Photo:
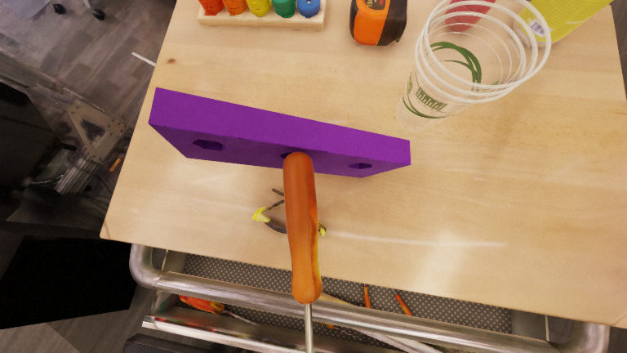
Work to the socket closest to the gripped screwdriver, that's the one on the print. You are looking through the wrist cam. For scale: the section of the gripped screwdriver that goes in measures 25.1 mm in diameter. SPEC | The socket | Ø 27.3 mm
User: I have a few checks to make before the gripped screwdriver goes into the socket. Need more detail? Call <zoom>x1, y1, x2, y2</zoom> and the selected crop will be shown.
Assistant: <zoom>220, 100, 400, 280</zoom>
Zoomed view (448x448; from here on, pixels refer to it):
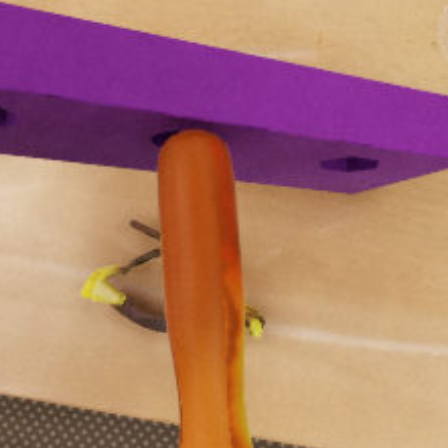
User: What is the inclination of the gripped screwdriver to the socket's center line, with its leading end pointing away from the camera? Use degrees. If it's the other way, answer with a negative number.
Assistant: +2
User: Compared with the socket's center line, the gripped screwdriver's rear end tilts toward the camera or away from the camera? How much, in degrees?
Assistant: Toward, 2°
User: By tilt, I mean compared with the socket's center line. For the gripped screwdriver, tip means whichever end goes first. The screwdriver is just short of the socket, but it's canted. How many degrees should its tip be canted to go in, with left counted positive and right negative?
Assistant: -6°
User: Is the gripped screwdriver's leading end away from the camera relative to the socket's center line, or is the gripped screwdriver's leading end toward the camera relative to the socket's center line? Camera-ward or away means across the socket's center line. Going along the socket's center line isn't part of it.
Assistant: Toward
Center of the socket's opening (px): (187, 142)
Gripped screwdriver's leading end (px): (193, 133)
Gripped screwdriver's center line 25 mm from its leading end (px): (197, 206)
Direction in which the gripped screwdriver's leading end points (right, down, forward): [-0.07, -0.98, 0.21]
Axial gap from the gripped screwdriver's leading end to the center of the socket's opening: 1.9 mm
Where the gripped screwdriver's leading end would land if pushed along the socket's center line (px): (193, 127)
